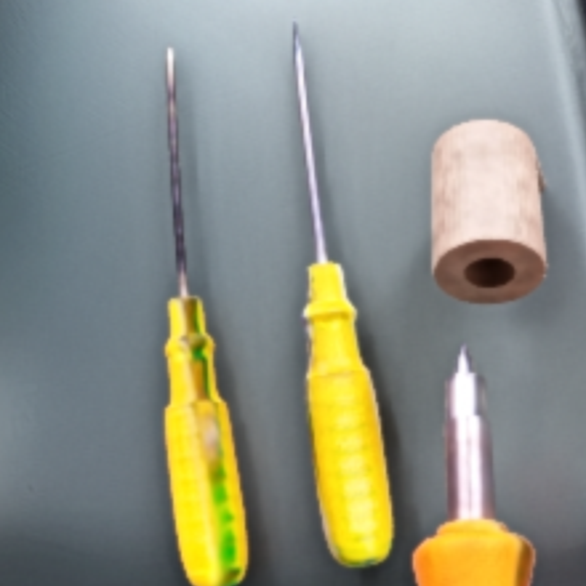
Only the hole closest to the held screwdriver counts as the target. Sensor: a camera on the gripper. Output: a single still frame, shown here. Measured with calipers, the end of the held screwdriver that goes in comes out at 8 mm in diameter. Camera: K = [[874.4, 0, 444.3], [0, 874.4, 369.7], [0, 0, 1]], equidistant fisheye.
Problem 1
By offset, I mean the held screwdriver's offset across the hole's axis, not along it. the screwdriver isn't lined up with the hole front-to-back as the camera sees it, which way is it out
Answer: back, away from the camera
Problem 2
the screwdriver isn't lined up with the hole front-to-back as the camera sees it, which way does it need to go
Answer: forward, toward the camera
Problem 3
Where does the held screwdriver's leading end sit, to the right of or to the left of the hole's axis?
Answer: Left
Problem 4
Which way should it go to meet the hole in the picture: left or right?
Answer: Right
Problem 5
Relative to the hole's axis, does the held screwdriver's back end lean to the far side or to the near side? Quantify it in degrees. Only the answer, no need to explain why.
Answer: 1.2° to the far side
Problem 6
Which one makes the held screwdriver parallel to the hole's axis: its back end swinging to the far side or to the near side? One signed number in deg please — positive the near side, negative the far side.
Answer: 1.2
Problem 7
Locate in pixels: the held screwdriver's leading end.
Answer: (463,343)
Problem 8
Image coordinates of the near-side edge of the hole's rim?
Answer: (489,257)
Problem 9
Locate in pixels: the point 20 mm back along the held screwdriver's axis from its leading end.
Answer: (468,445)
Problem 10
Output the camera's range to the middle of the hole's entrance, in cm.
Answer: 16.0 cm
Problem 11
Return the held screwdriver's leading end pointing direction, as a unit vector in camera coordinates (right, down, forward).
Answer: [-0.03, -0.88, 0.48]
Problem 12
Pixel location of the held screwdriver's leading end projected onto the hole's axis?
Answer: (492,329)
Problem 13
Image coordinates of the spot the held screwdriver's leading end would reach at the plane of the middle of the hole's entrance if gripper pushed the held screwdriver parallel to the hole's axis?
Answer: (462,287)
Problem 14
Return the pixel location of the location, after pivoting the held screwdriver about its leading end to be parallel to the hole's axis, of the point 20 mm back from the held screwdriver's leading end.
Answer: (466,444)
